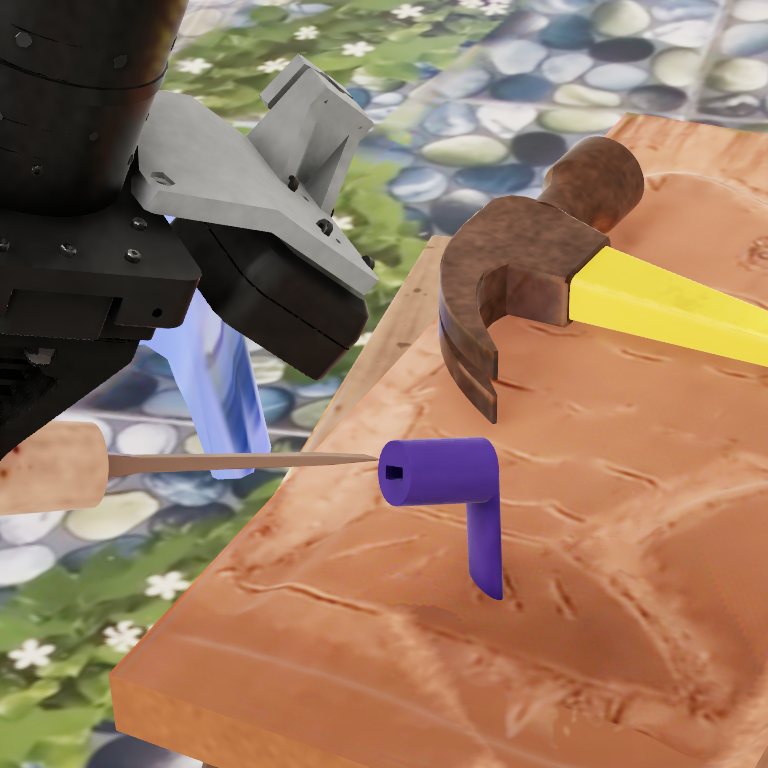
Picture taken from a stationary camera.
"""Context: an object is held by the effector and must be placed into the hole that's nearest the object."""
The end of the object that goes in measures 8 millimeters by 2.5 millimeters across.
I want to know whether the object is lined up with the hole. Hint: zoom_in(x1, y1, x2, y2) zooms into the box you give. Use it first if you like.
zoom_in(260, 360, 460, 560)
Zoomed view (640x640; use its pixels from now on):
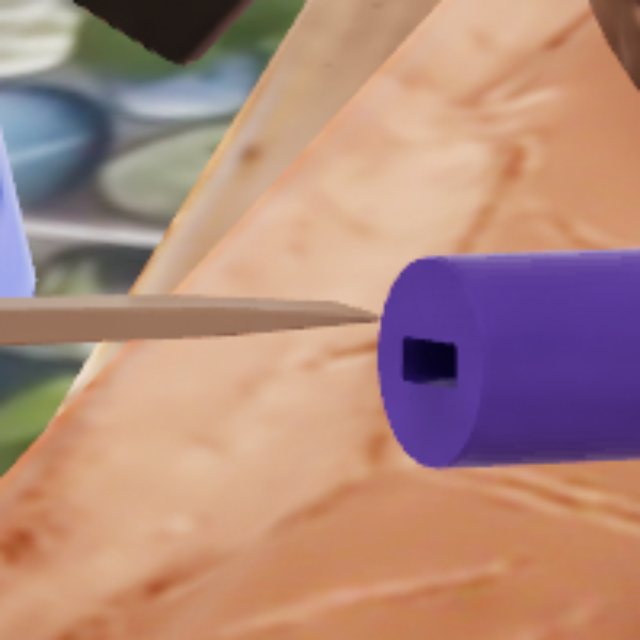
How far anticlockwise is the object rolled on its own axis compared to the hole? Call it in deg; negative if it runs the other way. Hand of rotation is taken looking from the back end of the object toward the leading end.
-4
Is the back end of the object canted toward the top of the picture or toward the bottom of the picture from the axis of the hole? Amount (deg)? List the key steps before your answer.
Leading end at [356, 311]
30 mm back along its center line: [39, 320]
If it were straight, that would be at [38, 323]
The difference has a component of 3.5 px toward the top of the picture
At about 12.17 px/mm, that's 3.5 / 12.17 = 0.3 mm
Its back end leans asin(0.3 / 30) = 1° that way, so its leading end points toward the bottom of the picture
Answer: 1° up
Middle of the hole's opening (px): [429, 362]
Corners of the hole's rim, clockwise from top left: [402, 336], [457, 344], [456, 389], [401, 380]
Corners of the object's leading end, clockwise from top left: [333, 299], [380, 313], [379, 323], [332, 310]
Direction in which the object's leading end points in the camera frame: [0.87, -0.01, 0.50]
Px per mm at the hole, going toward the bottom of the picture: 11.9
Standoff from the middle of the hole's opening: 7.1 mm
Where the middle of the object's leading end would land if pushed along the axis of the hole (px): [429, 308]
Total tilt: 1°
